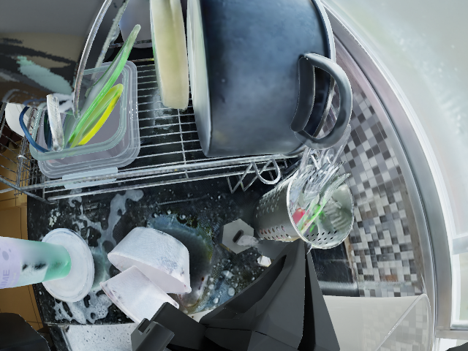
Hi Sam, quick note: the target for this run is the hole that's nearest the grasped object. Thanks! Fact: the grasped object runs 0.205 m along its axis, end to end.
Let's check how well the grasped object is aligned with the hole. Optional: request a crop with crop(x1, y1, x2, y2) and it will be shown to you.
crop(200, 200, 300, 300)
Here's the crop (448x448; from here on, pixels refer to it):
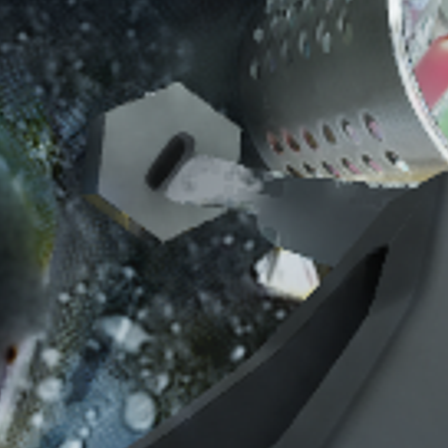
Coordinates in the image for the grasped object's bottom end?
[179, 176]
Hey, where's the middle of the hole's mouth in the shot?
[170, 161]
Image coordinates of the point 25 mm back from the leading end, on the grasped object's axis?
[194, 180]
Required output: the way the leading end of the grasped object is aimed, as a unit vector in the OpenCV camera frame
[-0.16, 0.25, 0.95]
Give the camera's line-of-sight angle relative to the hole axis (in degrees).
15.8
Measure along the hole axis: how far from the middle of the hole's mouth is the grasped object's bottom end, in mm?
Hard to tell from this far: about 0 to 19 mm. A closer look would settle it.
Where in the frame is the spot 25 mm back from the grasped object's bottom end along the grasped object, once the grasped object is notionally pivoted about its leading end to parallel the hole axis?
[201, 172]
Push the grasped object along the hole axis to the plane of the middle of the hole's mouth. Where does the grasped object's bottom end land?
[177, 176]
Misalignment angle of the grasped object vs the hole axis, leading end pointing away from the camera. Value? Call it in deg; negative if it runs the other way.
5.8
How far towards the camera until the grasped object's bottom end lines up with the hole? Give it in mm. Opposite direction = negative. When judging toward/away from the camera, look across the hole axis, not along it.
1.2
